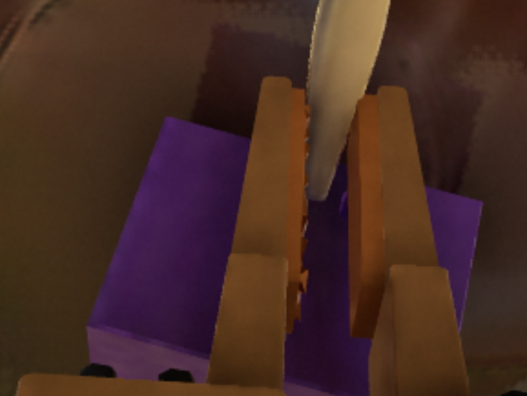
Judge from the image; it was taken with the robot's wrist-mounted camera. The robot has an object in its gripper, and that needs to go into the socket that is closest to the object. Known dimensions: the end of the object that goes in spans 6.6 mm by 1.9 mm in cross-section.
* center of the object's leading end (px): (311, 196)
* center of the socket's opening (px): (369, 210)
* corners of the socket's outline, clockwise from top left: (344, 189), (401, 204), (396, 231), (337, 215)
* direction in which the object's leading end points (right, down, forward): [-0.17, 0.80, 0.58]
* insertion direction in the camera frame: [-0.13, 0.58, 0.81]
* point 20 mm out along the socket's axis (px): (391, 147)
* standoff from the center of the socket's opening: 3 mm
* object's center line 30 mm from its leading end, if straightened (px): (336, 93)
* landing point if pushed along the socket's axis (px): (309, 205)
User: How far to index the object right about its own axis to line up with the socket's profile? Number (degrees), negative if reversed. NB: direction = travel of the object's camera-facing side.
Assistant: -9
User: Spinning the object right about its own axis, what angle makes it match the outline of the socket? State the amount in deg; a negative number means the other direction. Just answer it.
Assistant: -9
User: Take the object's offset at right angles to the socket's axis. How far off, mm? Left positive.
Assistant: 9 mm
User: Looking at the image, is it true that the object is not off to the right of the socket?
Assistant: Yes
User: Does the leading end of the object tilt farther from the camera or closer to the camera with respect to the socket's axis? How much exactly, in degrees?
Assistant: closer, 18°
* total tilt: 18°
